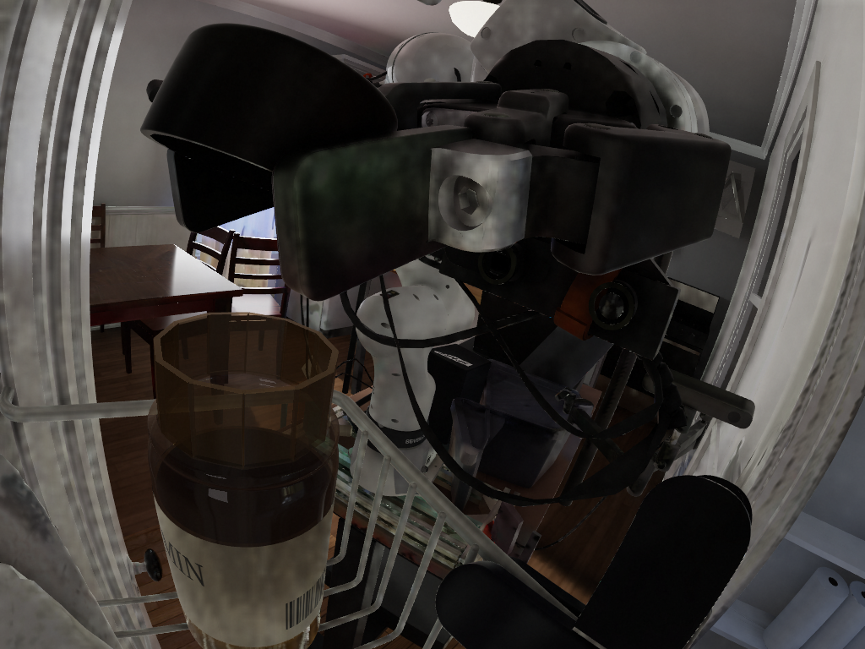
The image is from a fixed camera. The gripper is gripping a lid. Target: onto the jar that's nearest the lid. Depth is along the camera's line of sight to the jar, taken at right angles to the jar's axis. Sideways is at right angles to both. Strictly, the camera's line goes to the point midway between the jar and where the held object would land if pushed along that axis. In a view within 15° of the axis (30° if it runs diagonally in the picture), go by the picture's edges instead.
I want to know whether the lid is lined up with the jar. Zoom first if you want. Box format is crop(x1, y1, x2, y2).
crop(30, 0, 510, 480)
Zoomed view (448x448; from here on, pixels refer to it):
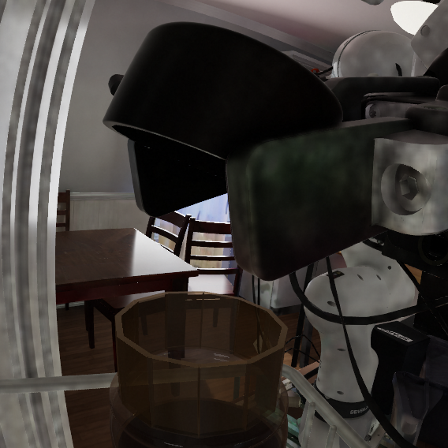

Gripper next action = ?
Swing the lid's back end 14° to the left and 8° nearer to the camera, pivoting on its lower end. Move the lid 3.3 mm to the right and 1.4 mm nearer to the camera. Then guide it straight on.
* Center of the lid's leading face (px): (204, 163)
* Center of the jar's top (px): (201, 321)
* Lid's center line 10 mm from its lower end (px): (224, 117)
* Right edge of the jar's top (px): (287, 327)
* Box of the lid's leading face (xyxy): [101, 120, 306, 204]
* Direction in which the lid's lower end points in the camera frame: [-0.38, 0.92, 0.08]
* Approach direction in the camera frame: [-0.22, 0.93, 0.31]
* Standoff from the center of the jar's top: 33.0 mm
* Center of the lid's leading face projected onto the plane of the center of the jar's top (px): (187, 318)
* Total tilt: 16°
